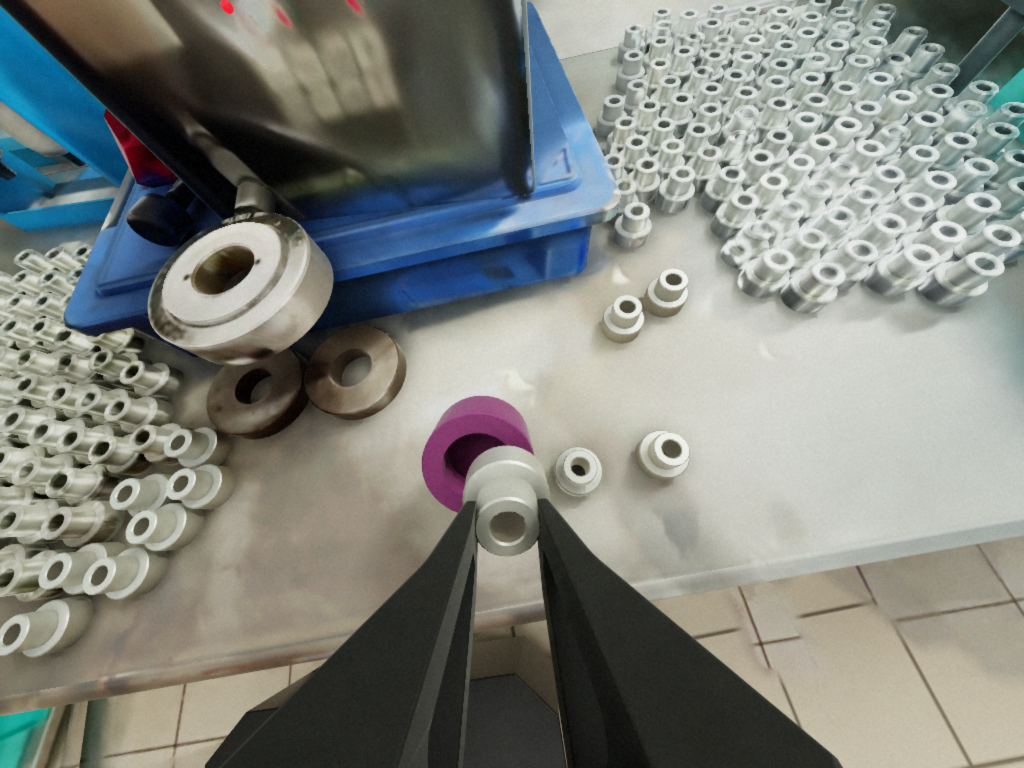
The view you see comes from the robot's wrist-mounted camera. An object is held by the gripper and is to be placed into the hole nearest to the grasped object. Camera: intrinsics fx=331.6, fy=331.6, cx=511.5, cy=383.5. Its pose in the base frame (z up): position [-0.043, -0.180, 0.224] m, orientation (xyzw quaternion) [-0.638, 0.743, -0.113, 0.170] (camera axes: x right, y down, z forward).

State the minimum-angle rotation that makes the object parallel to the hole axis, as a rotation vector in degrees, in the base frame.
[0, 0, 0]

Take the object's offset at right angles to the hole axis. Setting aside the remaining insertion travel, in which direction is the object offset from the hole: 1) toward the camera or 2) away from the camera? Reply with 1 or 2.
1

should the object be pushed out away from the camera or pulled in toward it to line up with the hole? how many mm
pushed out away from the camera, 7.1 mm

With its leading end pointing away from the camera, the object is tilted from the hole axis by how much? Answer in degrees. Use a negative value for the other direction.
0

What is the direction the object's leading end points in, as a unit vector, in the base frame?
[0.59, 0.05, -0.80]

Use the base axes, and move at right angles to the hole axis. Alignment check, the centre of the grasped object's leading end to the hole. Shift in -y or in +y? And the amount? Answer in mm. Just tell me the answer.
+y, 12.9 mm

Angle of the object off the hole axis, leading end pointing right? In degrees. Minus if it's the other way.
-1
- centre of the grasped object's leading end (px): (506, 482)
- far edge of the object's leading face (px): (503, 518)
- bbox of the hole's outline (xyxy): [442, 433, 514, 499]
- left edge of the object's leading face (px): (465, 480)
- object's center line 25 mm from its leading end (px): (507, 526)
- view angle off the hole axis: 27 degrees
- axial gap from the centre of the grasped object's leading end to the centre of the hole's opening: 24.8 mm
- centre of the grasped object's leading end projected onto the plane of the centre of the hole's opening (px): (505, 453)
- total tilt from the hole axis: 1 degree
